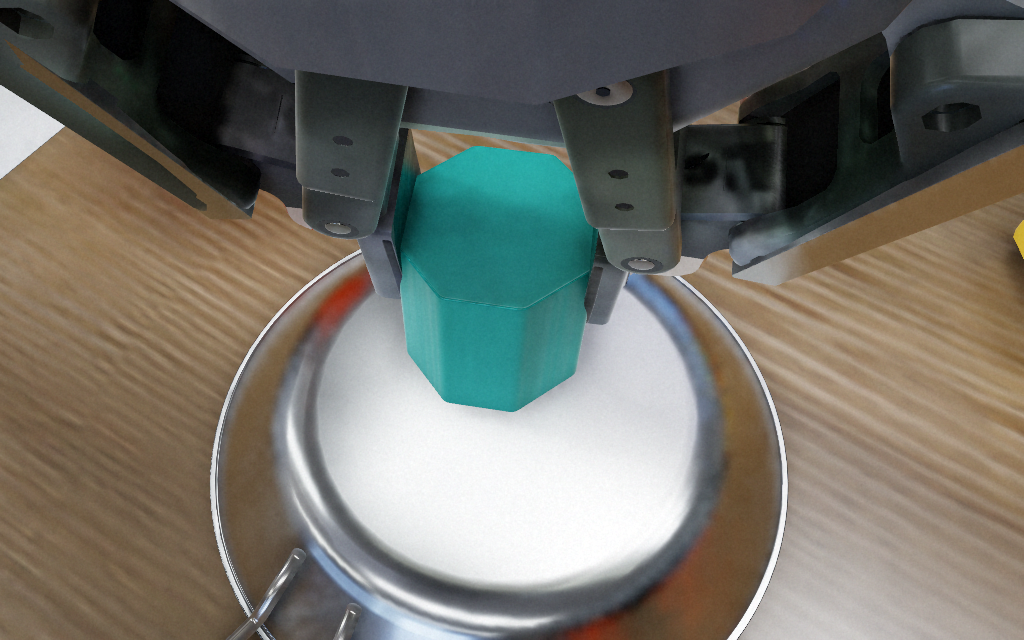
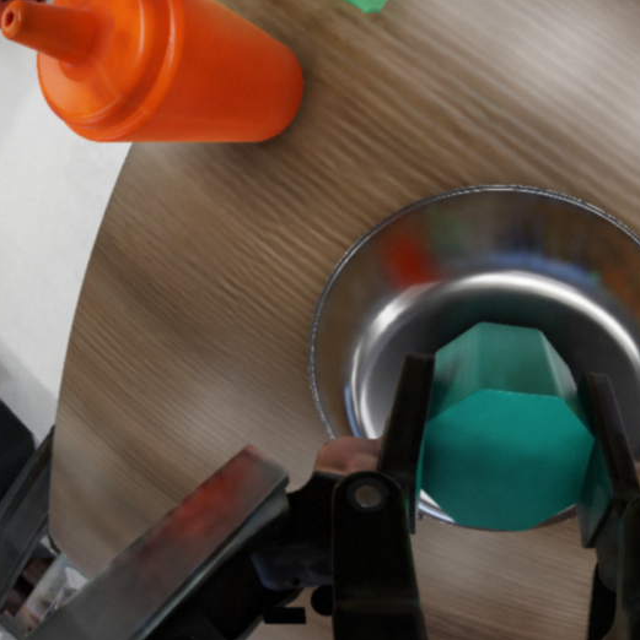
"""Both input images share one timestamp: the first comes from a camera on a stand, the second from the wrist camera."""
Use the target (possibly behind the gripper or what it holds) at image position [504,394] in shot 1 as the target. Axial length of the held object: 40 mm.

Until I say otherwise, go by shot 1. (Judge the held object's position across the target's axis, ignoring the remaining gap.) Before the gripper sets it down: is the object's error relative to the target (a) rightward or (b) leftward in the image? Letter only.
b
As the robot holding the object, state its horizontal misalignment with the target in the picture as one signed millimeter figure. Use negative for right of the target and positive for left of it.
+2 mm
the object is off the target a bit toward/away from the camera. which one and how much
away, 13 mm
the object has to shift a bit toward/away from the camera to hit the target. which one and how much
toward, 13 mm
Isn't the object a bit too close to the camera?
No
